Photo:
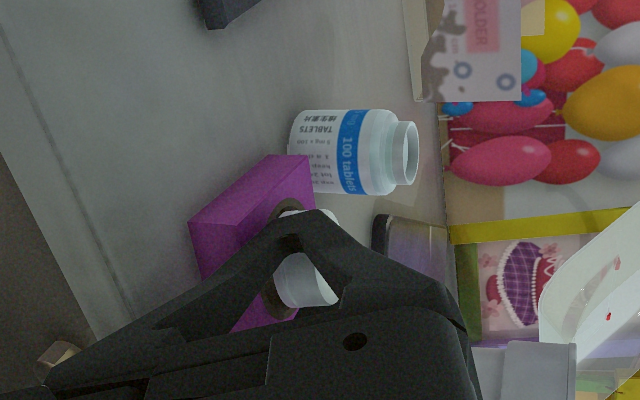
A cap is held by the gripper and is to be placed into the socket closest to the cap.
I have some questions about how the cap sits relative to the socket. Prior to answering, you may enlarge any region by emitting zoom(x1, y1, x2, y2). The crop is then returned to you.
zoom(180, 160, 360, 340)
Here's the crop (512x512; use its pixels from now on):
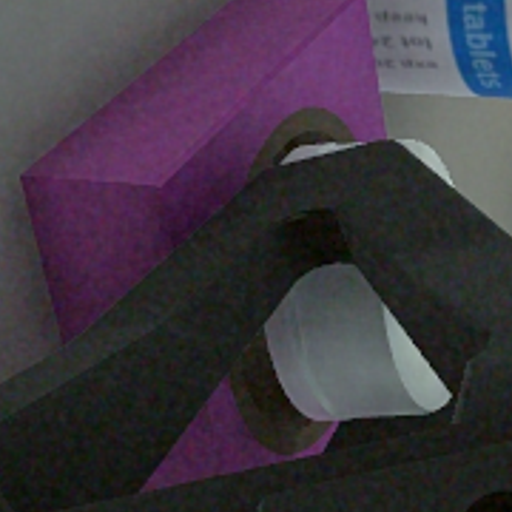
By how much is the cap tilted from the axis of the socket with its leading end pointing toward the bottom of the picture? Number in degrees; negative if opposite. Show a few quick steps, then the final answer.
Leading end at (317, 281)
10 mm back along its center line: (410, 276)
If it were straight, that would be at (409, 290)
The difference has a component of 14.0 px toward the top of the picture
At about 10.21 px/mm, that's 14.0 / 10.21 = 1.4 mm
Its tail end leans asin(1.4 / 10) = 8° that way, so its leading end points toward the bottom of the picture
Answer: 8
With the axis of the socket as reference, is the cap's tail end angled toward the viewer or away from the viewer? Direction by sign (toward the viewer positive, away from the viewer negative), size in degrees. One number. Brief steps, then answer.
If it were straight, the cap would be seen about 65° from end-on
It's seen about 67° from end-on
Its tail end leans 67 - 65 = 2° away from the viewer, so its leading end points toward the viewer
Answer: -2
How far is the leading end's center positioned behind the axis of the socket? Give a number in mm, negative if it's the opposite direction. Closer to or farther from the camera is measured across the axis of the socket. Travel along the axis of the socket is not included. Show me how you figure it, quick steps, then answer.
Leading end at (317, 281), socket at (307, 279)
Gap along the axis ≈ 2.2 mm
Pushed straight in, it lands at (297, 279)
Its miss has a component of 9.2 px toward the viewer
Scale that way ≈ 4.3 px/mm
Offset = 9.2 / 4.3 = 2.1 mm
Answer: -2.1
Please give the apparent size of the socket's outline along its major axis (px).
301 px
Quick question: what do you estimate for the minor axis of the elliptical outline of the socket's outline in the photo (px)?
130 px
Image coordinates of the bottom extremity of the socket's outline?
(292, 430)
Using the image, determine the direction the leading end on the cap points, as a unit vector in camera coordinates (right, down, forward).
[-0.94, 0.09, 0.34]
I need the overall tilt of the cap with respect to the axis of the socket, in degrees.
8°
